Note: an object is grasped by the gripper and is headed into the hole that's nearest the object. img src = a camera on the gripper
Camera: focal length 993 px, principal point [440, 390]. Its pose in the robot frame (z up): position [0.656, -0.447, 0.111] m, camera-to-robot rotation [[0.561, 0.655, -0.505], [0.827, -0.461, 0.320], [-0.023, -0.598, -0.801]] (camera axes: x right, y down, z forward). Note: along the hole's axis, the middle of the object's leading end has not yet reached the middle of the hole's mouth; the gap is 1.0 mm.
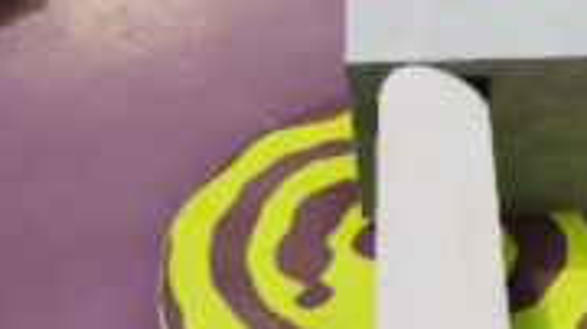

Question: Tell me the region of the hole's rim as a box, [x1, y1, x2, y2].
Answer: [377, 75, 492, 103]

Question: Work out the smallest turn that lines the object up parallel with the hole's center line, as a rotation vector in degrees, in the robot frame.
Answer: [0, 1, 0]

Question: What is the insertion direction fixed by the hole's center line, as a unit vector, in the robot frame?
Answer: [-0.85, 0.53, 0.00]

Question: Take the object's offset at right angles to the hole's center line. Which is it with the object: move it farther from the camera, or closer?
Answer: Move it farther from the camera, 3.3 mm.

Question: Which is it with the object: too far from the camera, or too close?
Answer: Too close to the camera, 3.3 mm.

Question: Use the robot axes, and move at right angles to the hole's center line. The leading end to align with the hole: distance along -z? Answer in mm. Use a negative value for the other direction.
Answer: 3.3

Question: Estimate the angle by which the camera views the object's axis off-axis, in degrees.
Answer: 35°

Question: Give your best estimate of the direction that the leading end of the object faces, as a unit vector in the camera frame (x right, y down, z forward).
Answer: [-0.03, -0.79, 0.61]

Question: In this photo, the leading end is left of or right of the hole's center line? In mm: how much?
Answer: left, 0.3 mm

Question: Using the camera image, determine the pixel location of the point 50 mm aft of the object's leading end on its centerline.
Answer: [440, 275]

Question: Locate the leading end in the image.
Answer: [432, 77]

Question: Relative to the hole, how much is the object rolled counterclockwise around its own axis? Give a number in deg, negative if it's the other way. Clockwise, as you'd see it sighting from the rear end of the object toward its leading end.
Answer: -20

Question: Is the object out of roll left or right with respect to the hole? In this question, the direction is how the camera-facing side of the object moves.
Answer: right

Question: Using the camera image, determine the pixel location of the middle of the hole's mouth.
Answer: [435, 89]

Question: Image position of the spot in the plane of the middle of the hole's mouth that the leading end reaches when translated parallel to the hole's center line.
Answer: [432, 74]
